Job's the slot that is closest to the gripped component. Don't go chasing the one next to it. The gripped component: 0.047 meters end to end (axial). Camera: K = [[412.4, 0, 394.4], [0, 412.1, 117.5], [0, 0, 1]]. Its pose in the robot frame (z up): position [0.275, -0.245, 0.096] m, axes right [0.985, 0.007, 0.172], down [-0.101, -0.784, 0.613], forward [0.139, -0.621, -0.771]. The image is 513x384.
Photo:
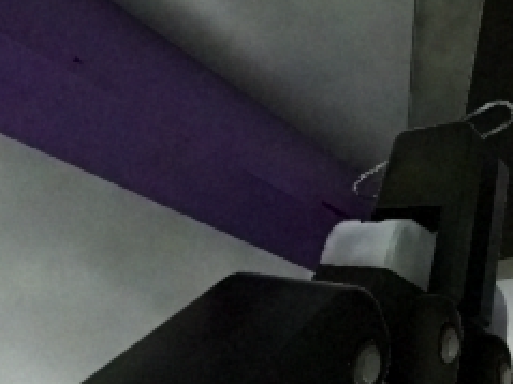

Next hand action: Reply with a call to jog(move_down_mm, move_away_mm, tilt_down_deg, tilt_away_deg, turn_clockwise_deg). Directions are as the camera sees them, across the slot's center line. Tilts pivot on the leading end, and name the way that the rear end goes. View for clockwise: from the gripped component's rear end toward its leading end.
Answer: jog(0.3, -2.3, -6, -1, 0)

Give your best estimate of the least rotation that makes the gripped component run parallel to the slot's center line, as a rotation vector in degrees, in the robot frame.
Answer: [-2, 3, 5]

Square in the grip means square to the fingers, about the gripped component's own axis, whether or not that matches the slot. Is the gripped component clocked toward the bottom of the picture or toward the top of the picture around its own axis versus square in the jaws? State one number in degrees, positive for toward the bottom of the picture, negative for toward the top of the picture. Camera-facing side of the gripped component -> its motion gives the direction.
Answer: -5
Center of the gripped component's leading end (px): (356, 195)
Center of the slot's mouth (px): (336, 211)
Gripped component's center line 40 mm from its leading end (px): (488, 123)
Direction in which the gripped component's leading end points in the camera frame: [-0.83, 0.49, 0.28]
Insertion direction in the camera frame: [-0.76, 0.58, 0.29]
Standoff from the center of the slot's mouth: 6.4 mm
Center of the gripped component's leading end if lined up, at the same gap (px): (354, 198)
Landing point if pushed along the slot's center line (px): (339, 207)
